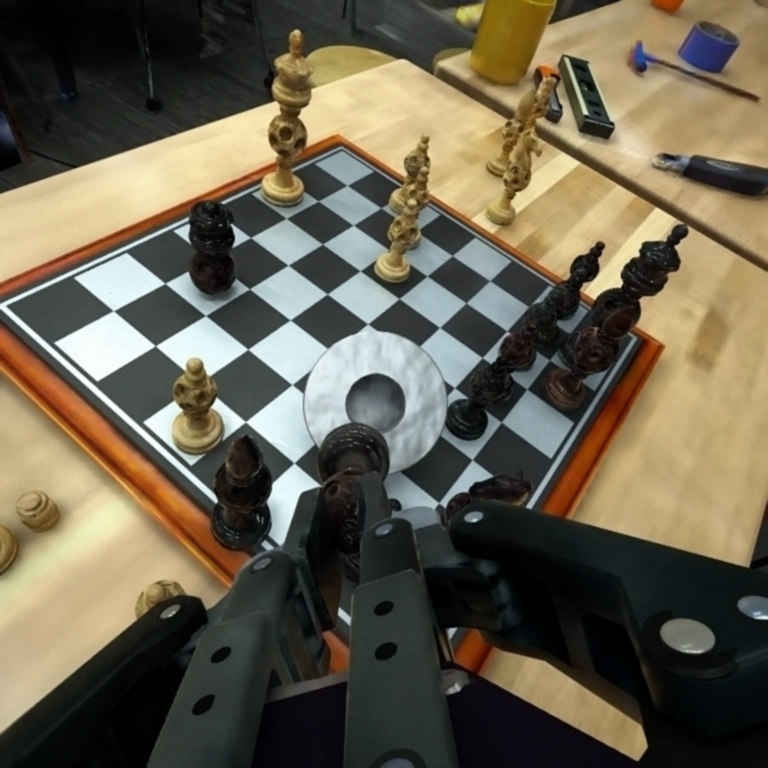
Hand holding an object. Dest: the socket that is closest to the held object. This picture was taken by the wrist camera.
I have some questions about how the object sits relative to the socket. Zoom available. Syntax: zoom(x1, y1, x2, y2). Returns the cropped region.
zoom(190, 340, 430, 580)
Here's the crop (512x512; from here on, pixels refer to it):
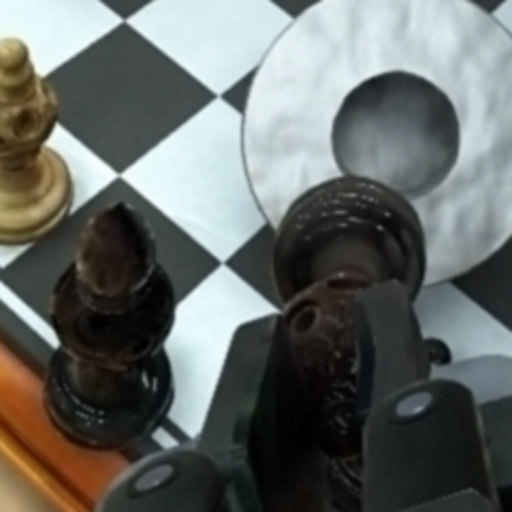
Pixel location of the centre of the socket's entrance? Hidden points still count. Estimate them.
(396, 136)
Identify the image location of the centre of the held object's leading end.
(350, 248)
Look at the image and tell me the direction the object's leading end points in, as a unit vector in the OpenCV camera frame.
[-0.05, -0.21, 0.98]
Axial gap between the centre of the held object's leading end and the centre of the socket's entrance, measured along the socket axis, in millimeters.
Unclear from nearly end-on: about 45 to 73 mm. A side view would help.
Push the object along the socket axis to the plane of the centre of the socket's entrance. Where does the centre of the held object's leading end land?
(354, 207)
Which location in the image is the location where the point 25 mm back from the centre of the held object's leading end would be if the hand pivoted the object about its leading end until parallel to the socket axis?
(347, 274)
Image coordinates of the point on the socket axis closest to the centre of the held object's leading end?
(403, 158)
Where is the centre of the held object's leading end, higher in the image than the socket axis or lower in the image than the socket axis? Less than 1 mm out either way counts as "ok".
Lower
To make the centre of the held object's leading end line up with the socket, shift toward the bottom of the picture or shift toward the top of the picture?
Up
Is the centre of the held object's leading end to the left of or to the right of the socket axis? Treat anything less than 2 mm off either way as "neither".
Left
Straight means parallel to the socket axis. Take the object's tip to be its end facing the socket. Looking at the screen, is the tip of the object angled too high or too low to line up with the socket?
Too high
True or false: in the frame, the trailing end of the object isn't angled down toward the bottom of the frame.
False
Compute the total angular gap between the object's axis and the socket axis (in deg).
11°
